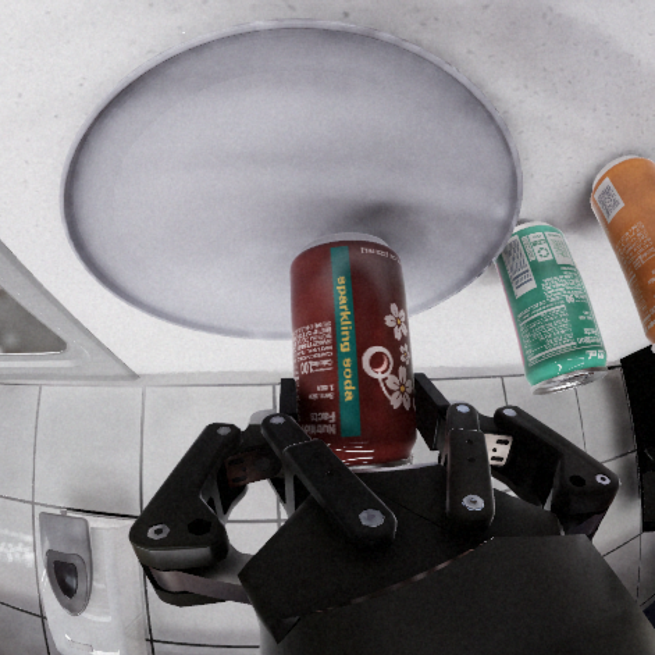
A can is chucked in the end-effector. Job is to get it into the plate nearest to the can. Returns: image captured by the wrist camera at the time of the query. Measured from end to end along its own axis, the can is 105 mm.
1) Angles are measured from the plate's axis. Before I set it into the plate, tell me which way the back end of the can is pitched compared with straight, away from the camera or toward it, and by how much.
Away from the camera by 10°
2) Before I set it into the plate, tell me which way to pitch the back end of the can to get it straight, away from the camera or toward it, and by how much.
Toward the camera by 10°
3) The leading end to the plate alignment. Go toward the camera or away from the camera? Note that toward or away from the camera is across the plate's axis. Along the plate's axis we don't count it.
away
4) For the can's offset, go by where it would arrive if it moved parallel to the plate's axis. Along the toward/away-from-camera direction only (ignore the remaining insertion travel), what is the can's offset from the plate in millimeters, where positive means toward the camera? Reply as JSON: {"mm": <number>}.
{"mm": 15}
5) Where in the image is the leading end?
[344, 252]
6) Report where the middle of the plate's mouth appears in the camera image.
[294, 254]
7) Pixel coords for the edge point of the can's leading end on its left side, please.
[299, 255]
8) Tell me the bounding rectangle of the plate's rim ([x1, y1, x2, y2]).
[65, 29, 518, 338]
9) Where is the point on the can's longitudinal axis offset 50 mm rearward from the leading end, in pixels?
[351, 347]
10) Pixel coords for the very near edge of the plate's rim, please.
[249, 32]
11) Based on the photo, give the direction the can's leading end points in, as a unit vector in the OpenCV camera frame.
[-0.03, -0.99, 0.16]
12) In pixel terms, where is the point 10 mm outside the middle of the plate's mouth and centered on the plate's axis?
[294, 268]
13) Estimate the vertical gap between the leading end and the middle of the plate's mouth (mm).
13 mm
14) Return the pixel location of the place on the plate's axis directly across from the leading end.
[295, 272]
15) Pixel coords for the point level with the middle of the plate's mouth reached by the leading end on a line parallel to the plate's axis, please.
[341, 233]
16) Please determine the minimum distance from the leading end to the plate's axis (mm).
31 mm
